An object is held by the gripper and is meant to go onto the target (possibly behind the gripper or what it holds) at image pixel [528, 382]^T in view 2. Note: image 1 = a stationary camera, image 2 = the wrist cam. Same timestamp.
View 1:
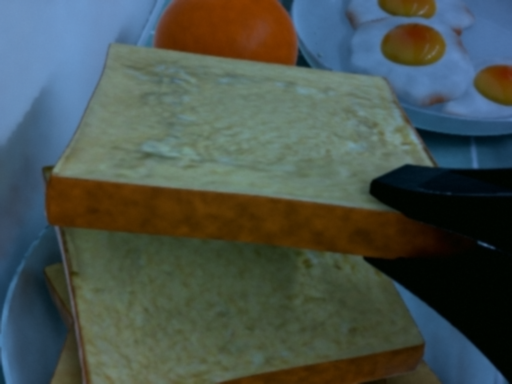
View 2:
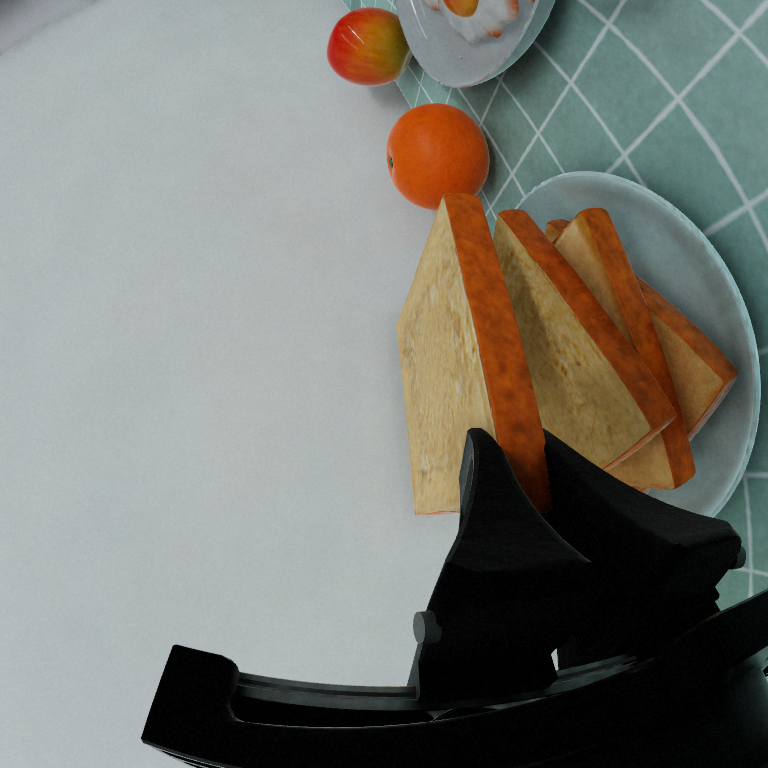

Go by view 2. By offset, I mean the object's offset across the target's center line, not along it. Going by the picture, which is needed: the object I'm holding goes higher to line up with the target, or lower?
lower
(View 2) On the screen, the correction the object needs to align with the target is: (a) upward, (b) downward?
(b) downward
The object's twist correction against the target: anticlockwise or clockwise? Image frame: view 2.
The twist correction is anticlockwise.
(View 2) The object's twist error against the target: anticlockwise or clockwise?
The twist error is clockwise.
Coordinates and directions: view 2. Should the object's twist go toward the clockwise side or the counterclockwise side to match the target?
counterclockwise
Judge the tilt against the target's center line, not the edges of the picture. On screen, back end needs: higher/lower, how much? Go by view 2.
Lower, 13.9°
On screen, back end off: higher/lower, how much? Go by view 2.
Higher, 13.9°
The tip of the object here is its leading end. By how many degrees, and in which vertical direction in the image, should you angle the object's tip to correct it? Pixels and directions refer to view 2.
13.9° up
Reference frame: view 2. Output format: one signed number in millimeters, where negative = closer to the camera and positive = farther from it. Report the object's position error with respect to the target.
-6
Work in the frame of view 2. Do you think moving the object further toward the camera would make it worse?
Yes
